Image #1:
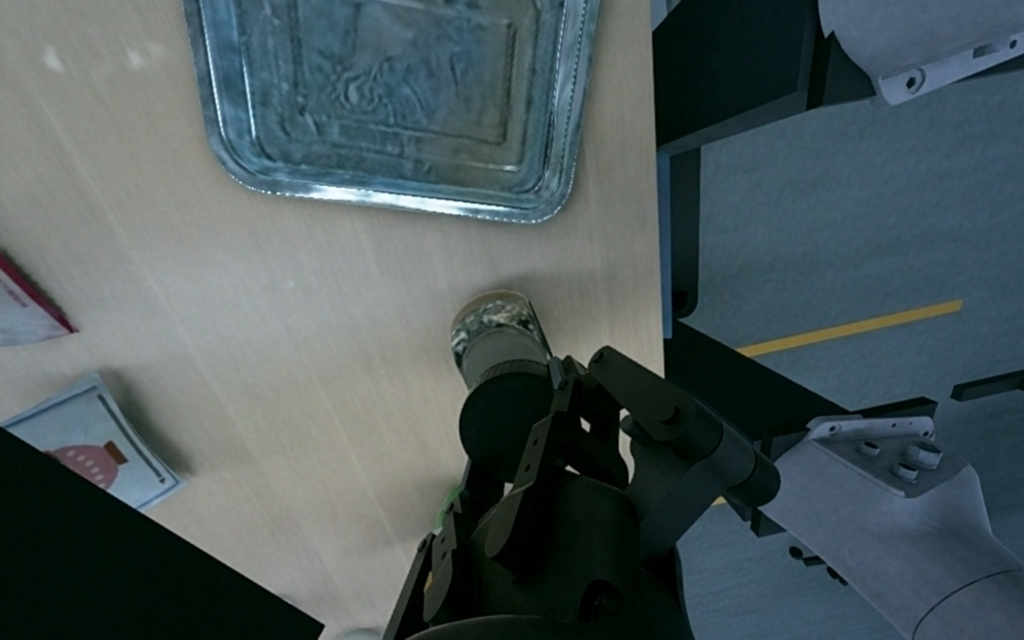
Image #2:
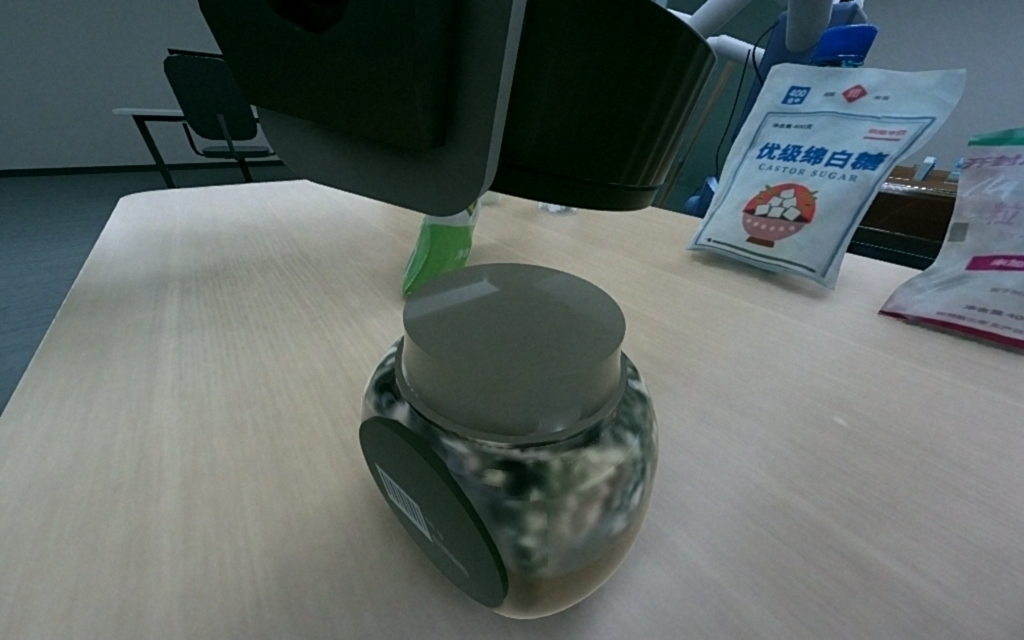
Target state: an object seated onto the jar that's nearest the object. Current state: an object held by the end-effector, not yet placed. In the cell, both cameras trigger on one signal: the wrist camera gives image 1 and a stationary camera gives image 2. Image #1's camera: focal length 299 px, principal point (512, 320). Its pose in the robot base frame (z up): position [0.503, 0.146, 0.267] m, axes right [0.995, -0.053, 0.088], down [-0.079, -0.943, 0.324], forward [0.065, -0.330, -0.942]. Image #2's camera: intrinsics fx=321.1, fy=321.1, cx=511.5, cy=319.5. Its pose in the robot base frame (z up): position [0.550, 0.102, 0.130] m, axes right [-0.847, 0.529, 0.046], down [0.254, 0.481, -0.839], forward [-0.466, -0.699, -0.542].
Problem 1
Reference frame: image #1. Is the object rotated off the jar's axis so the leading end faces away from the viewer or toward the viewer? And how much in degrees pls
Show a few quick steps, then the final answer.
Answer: If it were straight, the object would be seen about 37° from end-on
It's seen about 28° from end-on
Its rear end leans 37 - 28 = 9° toward the viewer, so its leading end points away from the viewer
Final answer: 9° away
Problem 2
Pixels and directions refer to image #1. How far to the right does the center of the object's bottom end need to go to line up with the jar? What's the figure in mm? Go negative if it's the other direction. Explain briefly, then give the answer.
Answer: Leading end at (521, 411), jar at (506, 377)
Gap along the axis ≈ 35.5 mm
Pushed straight on, it lands at (515, 379)
Its miss has a component of 8.5 px to the right
Scale that way ≈ 1.48 px/mm
Offset = 8.5 / 1.48 = 5.7 mm
Final answer: -5.7
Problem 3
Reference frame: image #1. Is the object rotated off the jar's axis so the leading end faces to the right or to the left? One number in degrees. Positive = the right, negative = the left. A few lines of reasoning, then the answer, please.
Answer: Leading end at (521, 411)
10 mm back along its center line: (520, 421)
If it were straight, that would be at (523, 423)
The difference has a component of 2.5 px to the left
At about 1.87 px/mm, that's 2.5 / 1.87 = 1.3 mm
Its rear end leans asin(1.3 / 10) = 7° that way, so its leading end points to the right
Final answer: +7
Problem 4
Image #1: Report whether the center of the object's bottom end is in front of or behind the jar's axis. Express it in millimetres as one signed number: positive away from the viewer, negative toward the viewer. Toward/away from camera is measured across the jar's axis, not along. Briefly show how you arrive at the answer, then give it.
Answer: Image #1: leading end at (521, 411), jar at (506, 377)
Image #2: leading end at (491, 148), jar at (515, 305)
Let g be the gap along the axis, d the offset away from image #1's camera, and s the offset to the right in image #1
s ≈ 5.8 mm
In image #1 it looks 20.2 mm out along the axis: 0.5 g + 0.87 d - 0.02 s = 20.2
In image #2 it looks 30.0 mm out along the axis: 0.86 g + 0.39 d - 0.32 s = 30.0
Solving: g = 35.8 mm, d = 2.8 mm
Final answer: +2.8
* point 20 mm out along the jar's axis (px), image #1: (508, 393)
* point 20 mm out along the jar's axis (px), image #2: (519, 227)
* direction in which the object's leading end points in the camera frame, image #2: [-0.24, 0.79, 0.56]
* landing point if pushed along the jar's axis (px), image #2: (489, 306)
